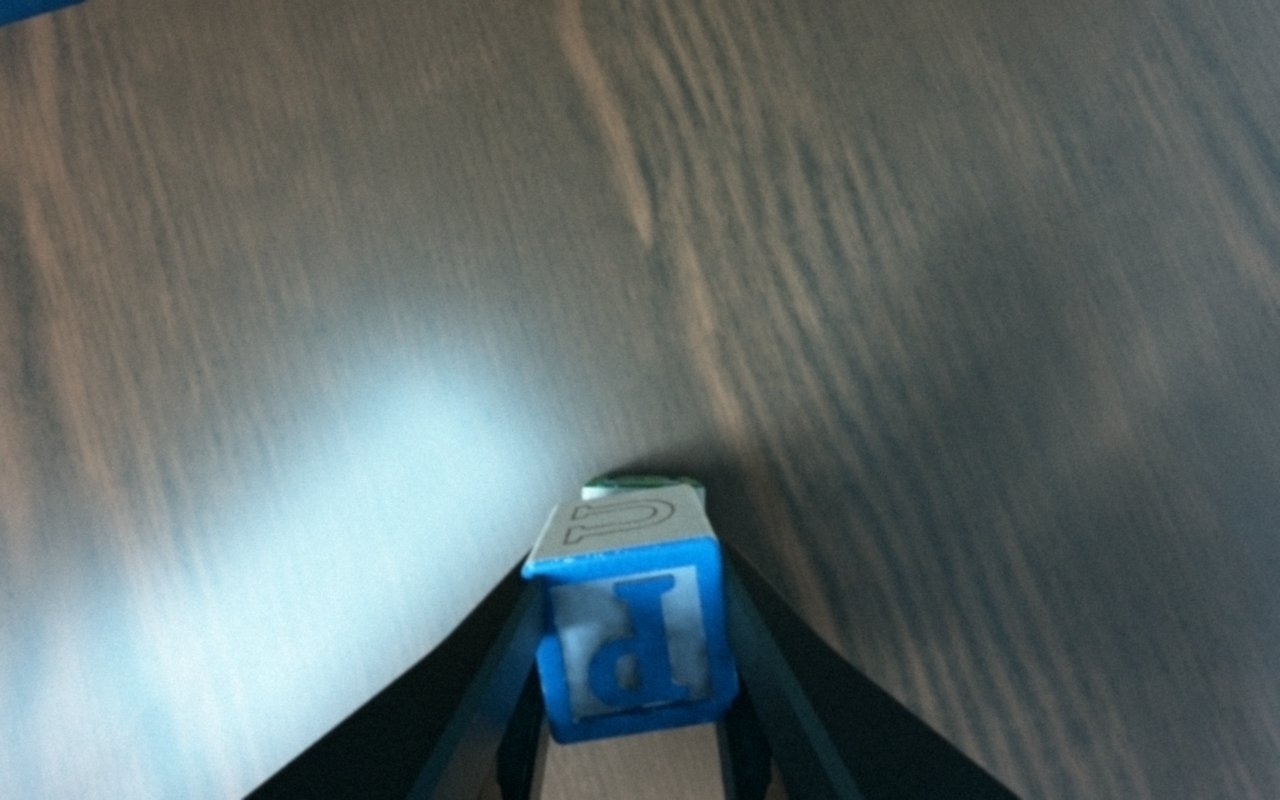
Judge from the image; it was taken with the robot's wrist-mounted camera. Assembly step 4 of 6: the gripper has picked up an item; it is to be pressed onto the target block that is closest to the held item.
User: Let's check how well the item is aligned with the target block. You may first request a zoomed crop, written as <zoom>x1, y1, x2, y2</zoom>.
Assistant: <zoom>460, 400, 750, 690</zoom>
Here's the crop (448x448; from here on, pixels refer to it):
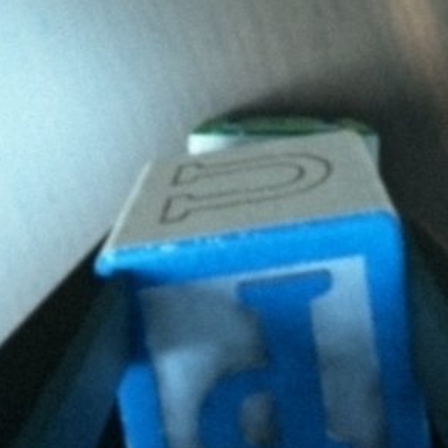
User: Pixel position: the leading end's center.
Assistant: (267, 245)
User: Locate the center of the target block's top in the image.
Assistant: (283, 228)
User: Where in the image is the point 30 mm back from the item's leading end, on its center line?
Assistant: (267, 376)
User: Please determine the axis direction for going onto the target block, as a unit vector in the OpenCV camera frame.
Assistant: [-0.02, 0.10, 1.00]
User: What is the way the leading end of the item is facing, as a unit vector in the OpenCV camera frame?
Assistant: [-0.02, -0.09, 1.00]
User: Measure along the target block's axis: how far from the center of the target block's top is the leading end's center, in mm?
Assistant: Unclear from nearly end-on: roughly 1 to 14 mm. A side view would settle it.
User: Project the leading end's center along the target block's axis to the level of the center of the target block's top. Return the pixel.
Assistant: (267, 227)
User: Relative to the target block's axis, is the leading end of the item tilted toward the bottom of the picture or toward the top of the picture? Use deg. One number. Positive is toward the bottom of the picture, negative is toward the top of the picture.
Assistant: -11
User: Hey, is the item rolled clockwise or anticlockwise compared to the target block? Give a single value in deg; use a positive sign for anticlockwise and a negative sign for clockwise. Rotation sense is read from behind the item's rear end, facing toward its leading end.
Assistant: 9
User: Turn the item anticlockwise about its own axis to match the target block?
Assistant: no
